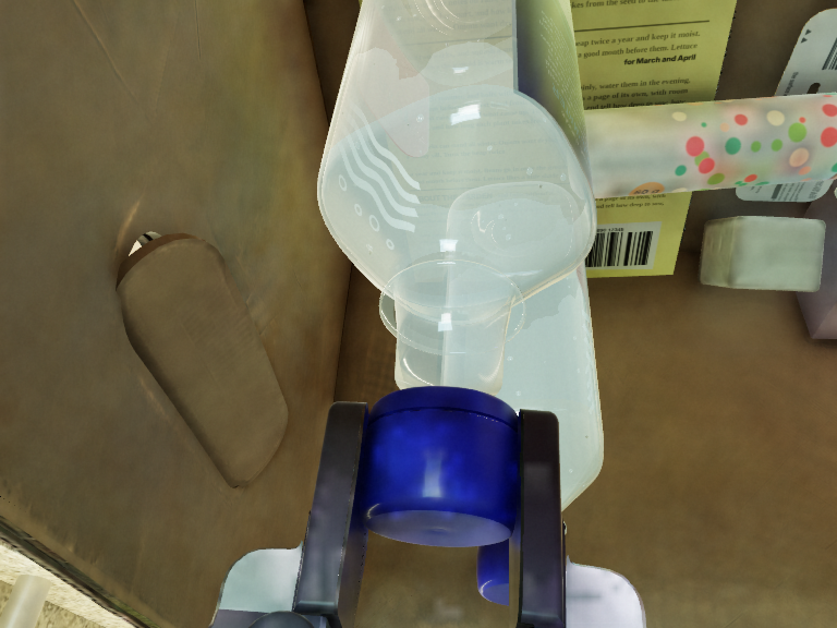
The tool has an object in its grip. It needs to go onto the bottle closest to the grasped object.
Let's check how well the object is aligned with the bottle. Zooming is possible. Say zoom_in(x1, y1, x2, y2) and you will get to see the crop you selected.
zoom_in(230, 270, 550, 590)
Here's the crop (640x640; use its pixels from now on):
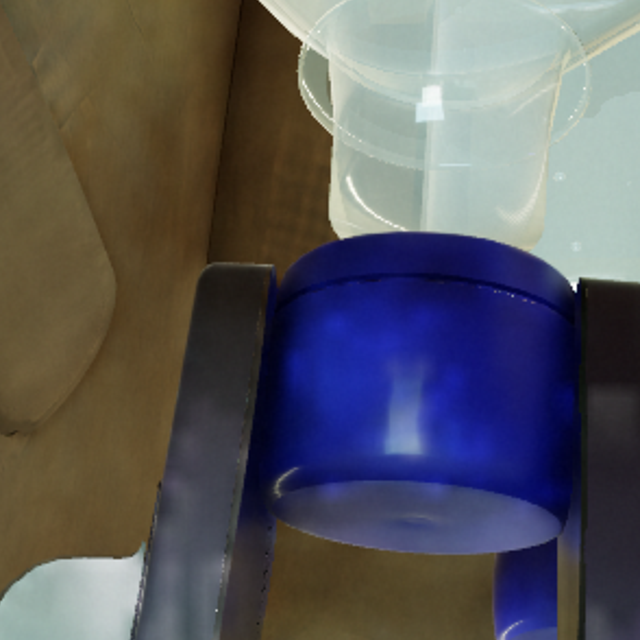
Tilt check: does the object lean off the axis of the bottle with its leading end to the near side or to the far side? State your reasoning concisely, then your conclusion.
If it were straight, the object would be seen about 59° from end-on
It's seen about 68° from end-on
Its rear end leans 68 - 59 = 9° to the far side, so its leading end points to the near side
=> near side
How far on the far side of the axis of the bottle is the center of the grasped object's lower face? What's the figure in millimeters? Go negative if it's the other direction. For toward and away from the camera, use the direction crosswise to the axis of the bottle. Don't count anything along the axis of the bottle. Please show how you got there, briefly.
Leading end at (428, 290), bottle at (436, 220)
Gap along the axis ≈ 12.0 mm
Pushed straight on, it lands at (434, 188)
Its miss has a component of 32.5 px to the near side
Scale that way ≈ 5.47 px/mm
Offset = 32.5 / 5.47 = 5.9 mm
=> -5.9
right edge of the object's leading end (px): (578, 300)
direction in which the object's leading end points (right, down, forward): [0.07, -0.86, 0.51]
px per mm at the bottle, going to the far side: 5.3
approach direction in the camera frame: [0.07, -0.78, 0.63]
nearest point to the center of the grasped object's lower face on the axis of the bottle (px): (430, 321)
